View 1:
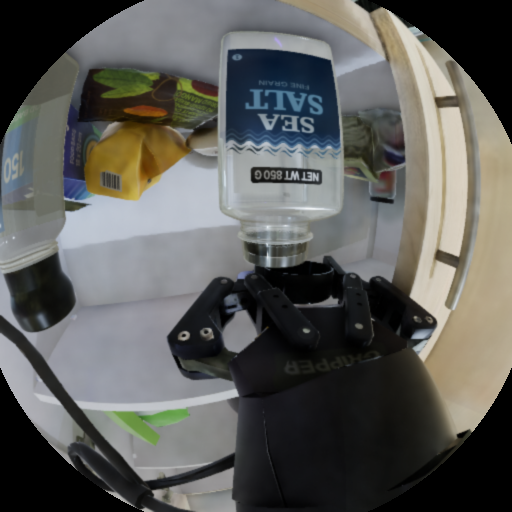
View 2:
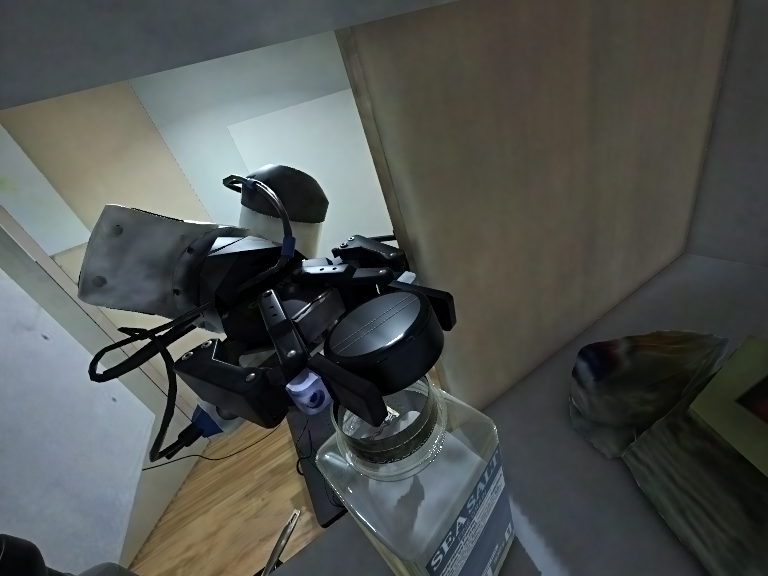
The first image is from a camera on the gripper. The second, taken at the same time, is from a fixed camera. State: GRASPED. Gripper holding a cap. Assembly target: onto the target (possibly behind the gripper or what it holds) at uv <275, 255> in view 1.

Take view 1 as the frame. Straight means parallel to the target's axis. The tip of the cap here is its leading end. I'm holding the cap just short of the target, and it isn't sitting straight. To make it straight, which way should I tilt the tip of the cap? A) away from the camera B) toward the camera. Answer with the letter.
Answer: B
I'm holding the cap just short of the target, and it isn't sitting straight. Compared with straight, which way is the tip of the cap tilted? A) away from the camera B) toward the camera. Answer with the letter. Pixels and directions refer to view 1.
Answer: A
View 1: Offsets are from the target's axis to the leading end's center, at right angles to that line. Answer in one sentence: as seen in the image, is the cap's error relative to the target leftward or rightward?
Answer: Its error is rightward.
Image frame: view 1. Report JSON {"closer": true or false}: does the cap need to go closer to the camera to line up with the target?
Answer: {"closer": false}
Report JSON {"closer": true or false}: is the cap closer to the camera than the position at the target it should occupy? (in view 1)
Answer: {"closer": true}
